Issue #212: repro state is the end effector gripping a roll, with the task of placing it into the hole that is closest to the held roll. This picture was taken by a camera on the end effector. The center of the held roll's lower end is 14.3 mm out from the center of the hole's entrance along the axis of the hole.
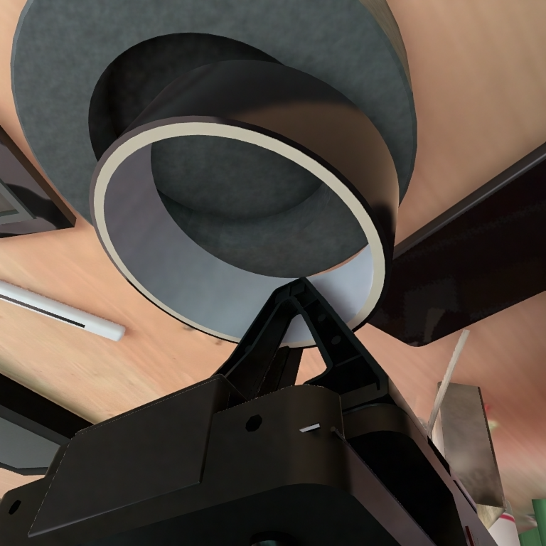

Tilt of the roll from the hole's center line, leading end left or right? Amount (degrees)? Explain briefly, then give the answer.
Leading end at [262, 195]
30 mm back along its center line: [233, 260]
If it were straight, that would be at [247, 265]
The difference has a component of 14.6 px left
At about 3.59 px/mm, that's 14.6 / 3.59 = 4.1 mm
Its tail end leans asin(4.1 / 30) = 8° that way, so its leading end points right
Answer: Right, 8 deg
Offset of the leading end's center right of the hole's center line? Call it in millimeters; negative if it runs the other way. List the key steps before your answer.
Leading end at [262, 195], hole at [213, 163]
Gap along the axis ≈ 14.3 mm
Pushed straight in, it lands at [268, 168]
Its miss has a component of 54.2 px right
Scale that way ≈ 2.93 px/mm
Offset = 54.2 / 2.93 = 18.5 mm
Answer: 18.5
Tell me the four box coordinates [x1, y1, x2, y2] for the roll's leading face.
[138, 59, 397, 285]
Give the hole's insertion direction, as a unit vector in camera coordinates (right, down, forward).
[0.13, -0.76, 0.64]
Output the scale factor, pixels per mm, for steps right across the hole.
2.9
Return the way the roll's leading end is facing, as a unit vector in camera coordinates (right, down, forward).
[0.25, -0.71, 0.65]
